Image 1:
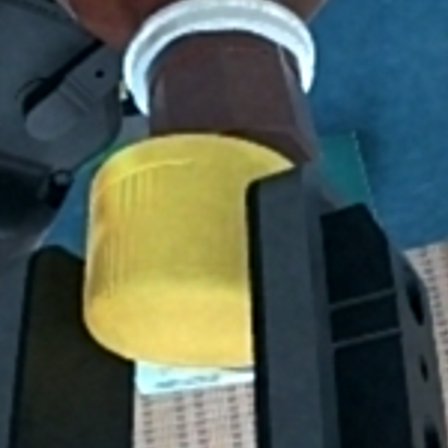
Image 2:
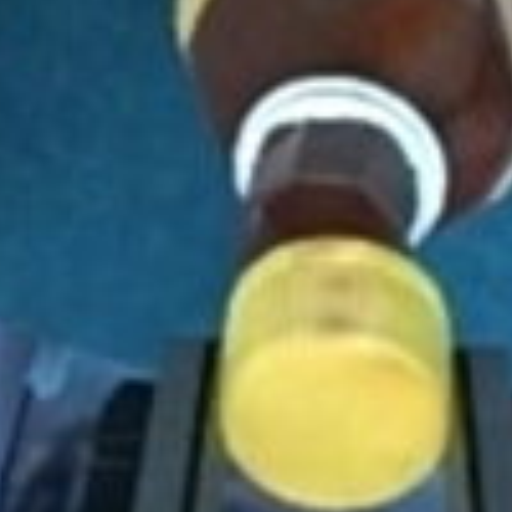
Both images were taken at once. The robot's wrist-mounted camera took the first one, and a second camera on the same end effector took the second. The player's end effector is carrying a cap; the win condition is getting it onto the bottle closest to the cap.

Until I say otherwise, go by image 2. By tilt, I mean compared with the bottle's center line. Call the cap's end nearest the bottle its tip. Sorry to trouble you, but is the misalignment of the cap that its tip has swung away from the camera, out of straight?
No
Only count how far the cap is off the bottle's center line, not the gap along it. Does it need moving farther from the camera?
No.
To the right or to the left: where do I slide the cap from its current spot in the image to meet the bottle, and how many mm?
To the left, 3 mm
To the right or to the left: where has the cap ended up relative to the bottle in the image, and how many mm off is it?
To the right, 3 mm
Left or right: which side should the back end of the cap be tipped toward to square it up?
Left
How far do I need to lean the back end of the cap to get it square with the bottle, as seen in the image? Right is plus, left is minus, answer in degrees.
-5°
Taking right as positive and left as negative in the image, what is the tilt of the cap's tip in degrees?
-5°
